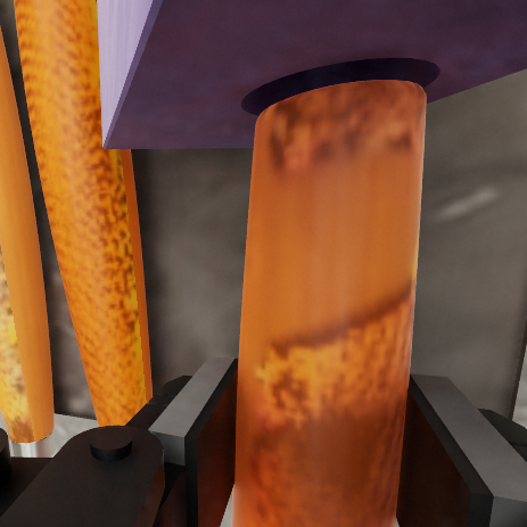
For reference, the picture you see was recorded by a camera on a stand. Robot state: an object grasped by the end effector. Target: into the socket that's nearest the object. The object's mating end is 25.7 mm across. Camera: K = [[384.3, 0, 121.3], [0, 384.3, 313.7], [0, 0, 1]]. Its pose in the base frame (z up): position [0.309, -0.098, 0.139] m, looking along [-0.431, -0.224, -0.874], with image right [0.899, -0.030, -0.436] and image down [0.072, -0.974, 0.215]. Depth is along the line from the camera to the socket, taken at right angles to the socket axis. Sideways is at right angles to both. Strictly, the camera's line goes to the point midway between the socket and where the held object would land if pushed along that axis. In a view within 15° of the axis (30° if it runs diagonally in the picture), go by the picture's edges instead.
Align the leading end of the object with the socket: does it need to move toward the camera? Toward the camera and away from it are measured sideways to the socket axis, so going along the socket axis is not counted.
No
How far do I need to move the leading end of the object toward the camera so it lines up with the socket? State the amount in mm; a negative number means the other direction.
-4.0
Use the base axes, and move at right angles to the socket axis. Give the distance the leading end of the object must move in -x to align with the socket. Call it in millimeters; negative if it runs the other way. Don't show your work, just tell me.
0.6
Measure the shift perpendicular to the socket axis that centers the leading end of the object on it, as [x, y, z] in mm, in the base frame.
[-0.6, 0.0, -4.0]
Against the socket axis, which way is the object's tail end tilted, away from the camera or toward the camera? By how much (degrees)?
0°
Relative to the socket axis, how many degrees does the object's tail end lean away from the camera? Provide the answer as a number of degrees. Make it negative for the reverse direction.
0
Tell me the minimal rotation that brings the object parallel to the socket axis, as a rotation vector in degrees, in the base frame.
[0, 0, -1]
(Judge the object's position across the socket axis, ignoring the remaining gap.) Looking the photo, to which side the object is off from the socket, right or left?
Right
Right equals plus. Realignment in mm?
-0.7 mm
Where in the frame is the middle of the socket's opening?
(330, 94)
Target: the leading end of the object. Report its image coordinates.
(334, 103)
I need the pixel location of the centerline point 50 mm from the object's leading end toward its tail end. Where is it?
(313, 406)
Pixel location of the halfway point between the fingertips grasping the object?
(311, 427)
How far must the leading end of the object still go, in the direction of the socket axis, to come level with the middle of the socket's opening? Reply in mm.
2.4 mm
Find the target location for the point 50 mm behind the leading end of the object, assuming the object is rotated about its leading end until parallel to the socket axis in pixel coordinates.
(308, 404)
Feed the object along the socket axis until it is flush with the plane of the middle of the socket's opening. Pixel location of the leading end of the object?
(335, 85)
